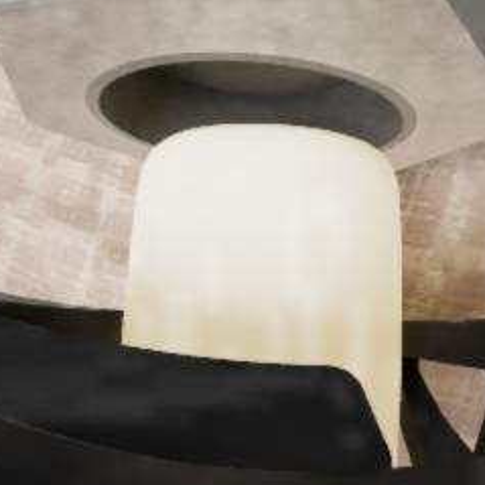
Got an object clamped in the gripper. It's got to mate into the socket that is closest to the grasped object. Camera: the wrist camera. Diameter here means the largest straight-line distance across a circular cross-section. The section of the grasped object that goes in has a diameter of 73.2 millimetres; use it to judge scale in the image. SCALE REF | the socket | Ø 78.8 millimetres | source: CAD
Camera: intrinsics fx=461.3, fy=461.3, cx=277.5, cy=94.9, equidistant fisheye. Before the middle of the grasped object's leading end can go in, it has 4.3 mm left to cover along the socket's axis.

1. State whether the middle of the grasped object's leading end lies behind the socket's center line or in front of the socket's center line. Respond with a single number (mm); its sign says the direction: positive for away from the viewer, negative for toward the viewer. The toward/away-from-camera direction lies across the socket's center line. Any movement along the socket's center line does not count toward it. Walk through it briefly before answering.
Leading end at (270, 159), socket at (249, 128)
Gap along the axis ≈ 4.3 mm
Pushed straight in, it lands at (271, 145)
Its miss has a component of 15.9 px away from the viewer
Scale that way ≈ 1.04 px/mm
Offset = 15.9 / 1.04 = 15.3 mm
Answer: +15.3
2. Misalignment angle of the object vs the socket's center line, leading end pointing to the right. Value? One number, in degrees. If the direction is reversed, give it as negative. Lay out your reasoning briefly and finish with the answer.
Leading end at (270, 159)
50 mm back along its center line: (262, 335)
If it were straight, that would be at (260, 334)
The difference has a component of 1.3 px to the right
At about 3.7 px/mm, that's 1.3 / 3.7 = 0.4 mm
Its back end leans asin(0.4 / 50) = 0° that way
Answer: 0
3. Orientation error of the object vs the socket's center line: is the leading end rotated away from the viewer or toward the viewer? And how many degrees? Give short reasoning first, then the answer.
If it were straight, the object would be seen about 76° from end-on
It's seen about 74° from end-on
Its back end leans 76 - 74 = 2° toward the viewer, so its leading end points away from the viewer
Answer: away, 2 deg
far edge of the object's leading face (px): (266, 184)
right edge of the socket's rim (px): (396, 136)
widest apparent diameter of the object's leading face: 226 px
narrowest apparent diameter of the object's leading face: 65 px
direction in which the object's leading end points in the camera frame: [0.04, -0.91, 0.41]
